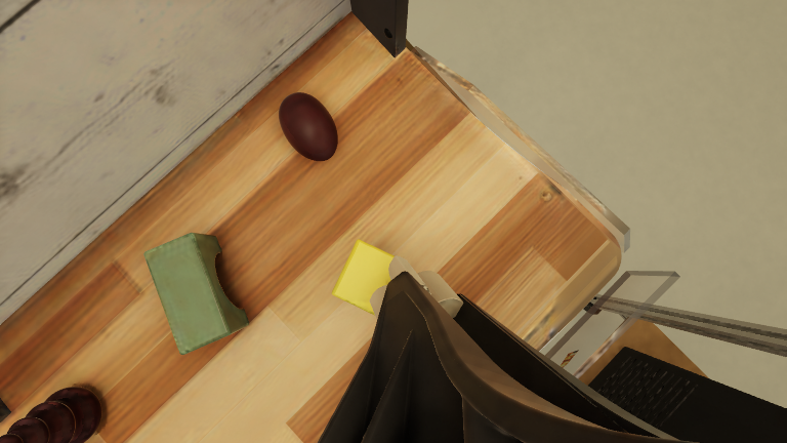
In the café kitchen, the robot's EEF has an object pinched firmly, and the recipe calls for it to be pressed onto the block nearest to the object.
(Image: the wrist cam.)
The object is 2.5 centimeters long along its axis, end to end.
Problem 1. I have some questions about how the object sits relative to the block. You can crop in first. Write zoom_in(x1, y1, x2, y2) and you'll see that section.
zoom_in(290, 180, 540, 430)
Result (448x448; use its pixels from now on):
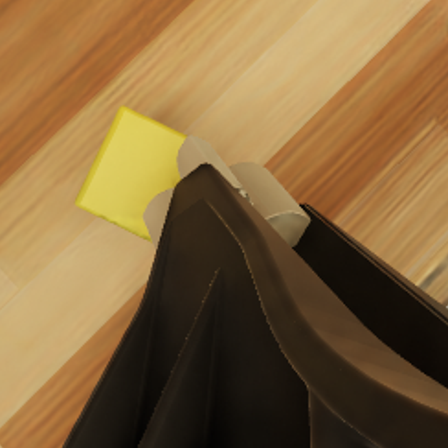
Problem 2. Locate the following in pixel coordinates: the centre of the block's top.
(144, 177)
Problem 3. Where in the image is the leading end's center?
(205, 193)
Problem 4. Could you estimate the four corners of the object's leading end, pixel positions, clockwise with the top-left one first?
(188, 132), (269, 169), (222, 249), (139, 218)
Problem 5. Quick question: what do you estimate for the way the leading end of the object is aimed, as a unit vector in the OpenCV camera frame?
[-0.27, -0.30, 0.92]
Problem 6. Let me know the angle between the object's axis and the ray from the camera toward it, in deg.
33°
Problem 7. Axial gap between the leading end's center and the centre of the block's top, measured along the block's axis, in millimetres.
Can't tell exactly from nearly end-on: about 7 to 25 mm. A look from the side would settle it.
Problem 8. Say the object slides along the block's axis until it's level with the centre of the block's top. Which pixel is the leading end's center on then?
(204, 188)
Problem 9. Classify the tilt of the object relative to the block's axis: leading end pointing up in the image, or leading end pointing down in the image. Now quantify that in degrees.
Can't tell exactly from this view: probably between 69° up and 14° up. A closer look or another angle would help.
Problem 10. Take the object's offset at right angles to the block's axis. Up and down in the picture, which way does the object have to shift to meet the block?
Up
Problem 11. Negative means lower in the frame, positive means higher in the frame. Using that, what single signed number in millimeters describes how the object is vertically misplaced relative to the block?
-3 mm
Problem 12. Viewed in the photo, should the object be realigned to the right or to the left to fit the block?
Left
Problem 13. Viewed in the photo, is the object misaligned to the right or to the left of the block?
Right
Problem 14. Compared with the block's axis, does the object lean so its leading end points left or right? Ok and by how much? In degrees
Hard to tell from this view: probably between 46° left and 8° right. I'd look again from closer, or from another side.
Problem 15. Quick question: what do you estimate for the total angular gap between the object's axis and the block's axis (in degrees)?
28°
